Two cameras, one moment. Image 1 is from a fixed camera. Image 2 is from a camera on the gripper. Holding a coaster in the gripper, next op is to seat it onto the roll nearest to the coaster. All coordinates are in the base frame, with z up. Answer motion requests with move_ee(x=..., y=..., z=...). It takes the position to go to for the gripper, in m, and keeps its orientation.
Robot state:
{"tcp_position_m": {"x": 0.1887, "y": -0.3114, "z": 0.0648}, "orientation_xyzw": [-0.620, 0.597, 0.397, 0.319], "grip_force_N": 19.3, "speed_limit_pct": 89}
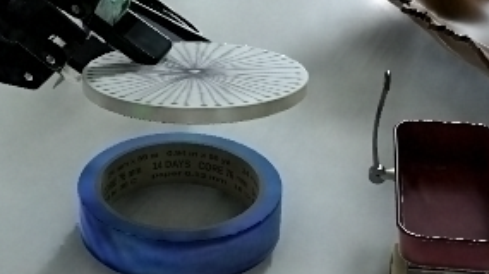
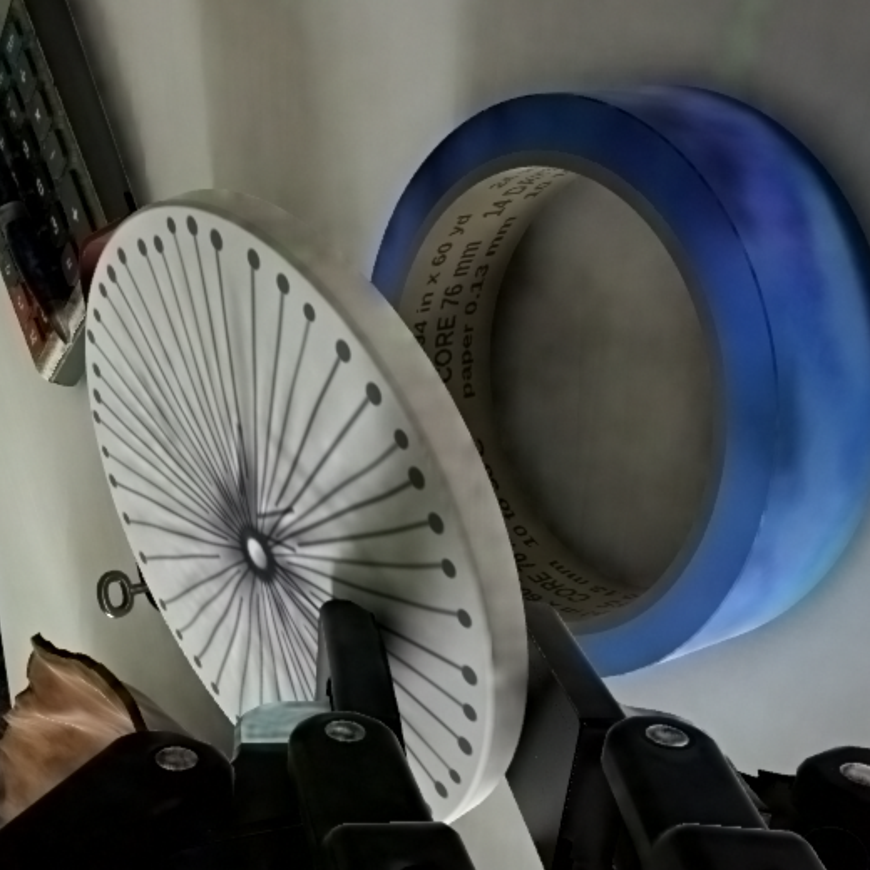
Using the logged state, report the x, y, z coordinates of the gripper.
{"x": 0.1887, "y": -0.3114, "z": 0.0648}
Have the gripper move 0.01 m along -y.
move_ee(x=0.1887, y=-0.3214, z=0.0648)
